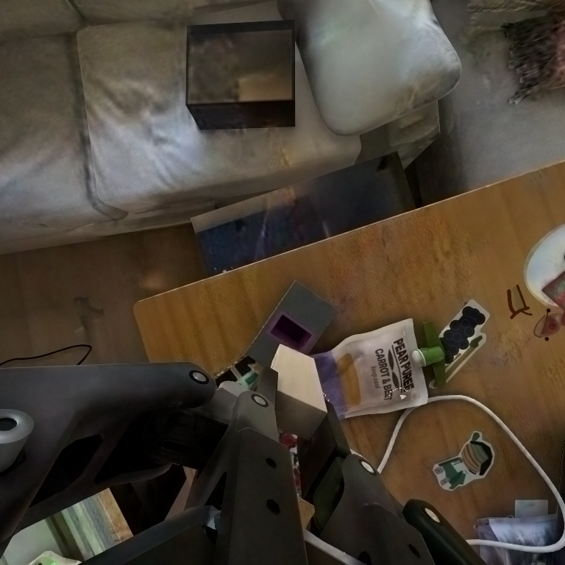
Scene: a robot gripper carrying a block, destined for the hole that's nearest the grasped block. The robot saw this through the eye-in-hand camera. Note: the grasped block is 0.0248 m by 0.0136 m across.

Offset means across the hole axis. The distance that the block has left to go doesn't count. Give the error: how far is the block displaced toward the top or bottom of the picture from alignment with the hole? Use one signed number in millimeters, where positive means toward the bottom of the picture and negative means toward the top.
+10 mm

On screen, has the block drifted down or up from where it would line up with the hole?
Down

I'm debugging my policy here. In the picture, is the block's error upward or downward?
Downward

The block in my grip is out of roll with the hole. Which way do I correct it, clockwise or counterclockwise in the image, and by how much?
Clockwise, by 11°.

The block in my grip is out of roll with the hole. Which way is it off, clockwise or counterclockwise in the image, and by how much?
Counterclockwise, by 11°.

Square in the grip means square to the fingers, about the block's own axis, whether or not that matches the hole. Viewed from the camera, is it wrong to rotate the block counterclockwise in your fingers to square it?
Yes

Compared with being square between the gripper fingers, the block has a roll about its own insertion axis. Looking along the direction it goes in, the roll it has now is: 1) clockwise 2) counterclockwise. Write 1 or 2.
2

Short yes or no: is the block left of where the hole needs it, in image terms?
No
